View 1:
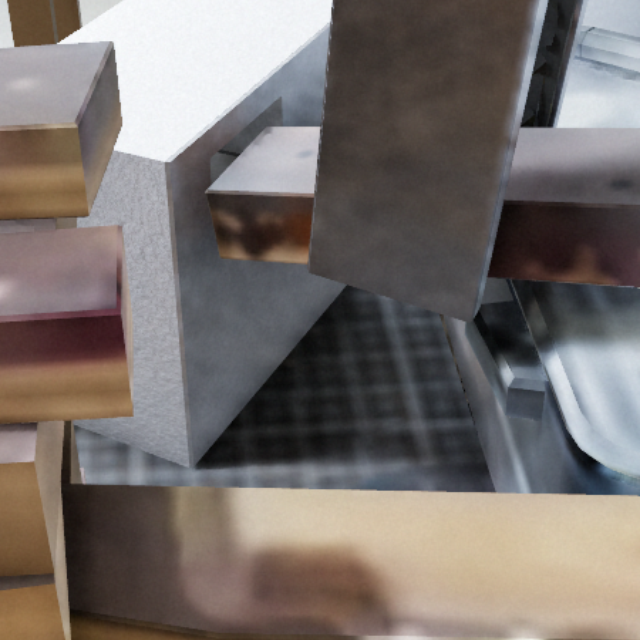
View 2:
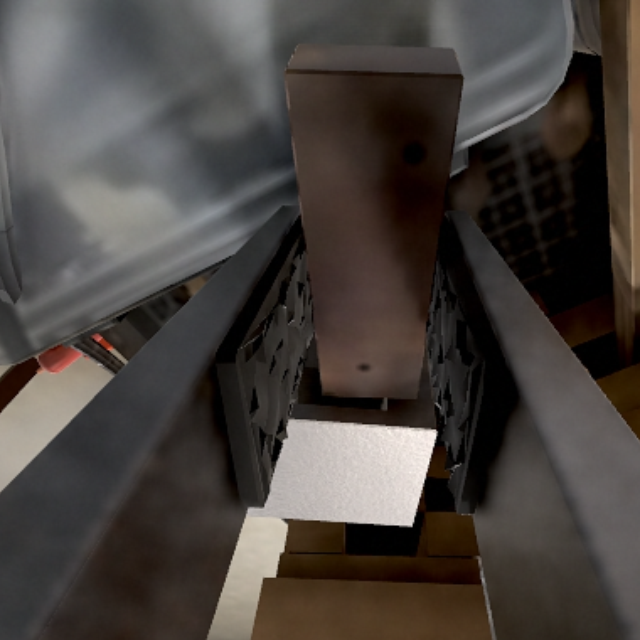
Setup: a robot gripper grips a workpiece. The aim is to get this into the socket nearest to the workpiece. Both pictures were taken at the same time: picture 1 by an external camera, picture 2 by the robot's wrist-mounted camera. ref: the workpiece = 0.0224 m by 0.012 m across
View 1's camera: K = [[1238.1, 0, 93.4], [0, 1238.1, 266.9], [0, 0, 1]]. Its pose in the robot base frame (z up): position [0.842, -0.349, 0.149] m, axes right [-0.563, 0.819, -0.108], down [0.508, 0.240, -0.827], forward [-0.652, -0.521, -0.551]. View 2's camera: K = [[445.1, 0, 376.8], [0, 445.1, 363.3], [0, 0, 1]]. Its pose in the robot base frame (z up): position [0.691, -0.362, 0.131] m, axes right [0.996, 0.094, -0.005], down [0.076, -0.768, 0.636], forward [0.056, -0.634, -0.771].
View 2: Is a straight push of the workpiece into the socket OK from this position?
Not yet. Swing the workpiece's rear end 4 deg right and 9 deg away from the camera, pivoting on its leading end. Shift the workpiece 7 mm left and 1 mm towards the camera. Then guide it straight in.
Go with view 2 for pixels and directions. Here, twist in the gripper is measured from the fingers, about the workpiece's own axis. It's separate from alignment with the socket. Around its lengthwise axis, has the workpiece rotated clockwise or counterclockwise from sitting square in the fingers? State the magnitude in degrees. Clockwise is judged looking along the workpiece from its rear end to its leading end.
0 deg
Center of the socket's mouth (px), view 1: [248, 162]
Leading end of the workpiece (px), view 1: [242, 191]
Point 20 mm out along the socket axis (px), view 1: [363, 187]
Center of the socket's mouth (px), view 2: [339, 387]
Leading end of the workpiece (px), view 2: [370, 378]
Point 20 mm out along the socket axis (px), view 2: [343, 320]
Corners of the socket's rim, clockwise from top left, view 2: [295, 366], [387, 373], [387, 410], [286, 402]
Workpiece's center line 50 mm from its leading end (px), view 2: [373, 181]
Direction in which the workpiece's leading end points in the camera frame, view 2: [-0.02, 0.66, 0.75]
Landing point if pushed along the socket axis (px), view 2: [369, 387]
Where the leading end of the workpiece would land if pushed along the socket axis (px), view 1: [226, 187]
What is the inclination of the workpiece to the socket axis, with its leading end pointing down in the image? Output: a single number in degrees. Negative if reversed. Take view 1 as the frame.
10
